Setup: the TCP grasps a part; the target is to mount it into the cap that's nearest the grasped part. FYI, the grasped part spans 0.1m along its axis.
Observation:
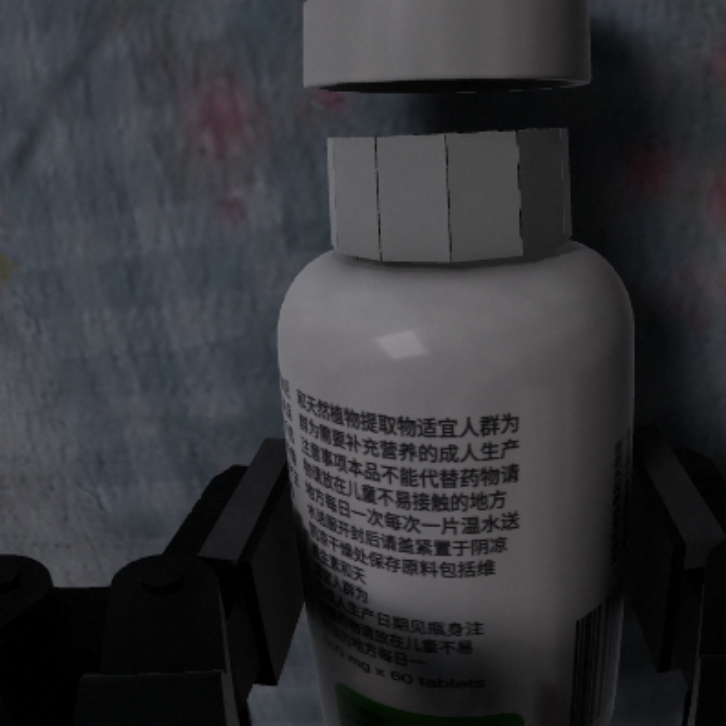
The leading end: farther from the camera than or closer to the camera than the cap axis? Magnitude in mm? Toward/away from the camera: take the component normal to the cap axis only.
Can't tell exactly from this view: somewhere between 15.0 mm closer and 6.0 mm farther. A closer look or another angle would help.
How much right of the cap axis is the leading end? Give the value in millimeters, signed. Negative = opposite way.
-0.1
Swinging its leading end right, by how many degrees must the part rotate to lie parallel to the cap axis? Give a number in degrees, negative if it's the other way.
1
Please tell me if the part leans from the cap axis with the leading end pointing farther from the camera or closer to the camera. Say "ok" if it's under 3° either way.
ok
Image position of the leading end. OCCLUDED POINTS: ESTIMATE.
(447, 132)
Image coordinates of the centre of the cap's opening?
(447, 87)
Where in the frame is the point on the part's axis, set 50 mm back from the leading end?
(459, 475)
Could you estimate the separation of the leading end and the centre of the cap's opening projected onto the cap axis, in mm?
6.1 mm
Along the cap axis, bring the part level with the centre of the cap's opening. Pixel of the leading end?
(446, 87)
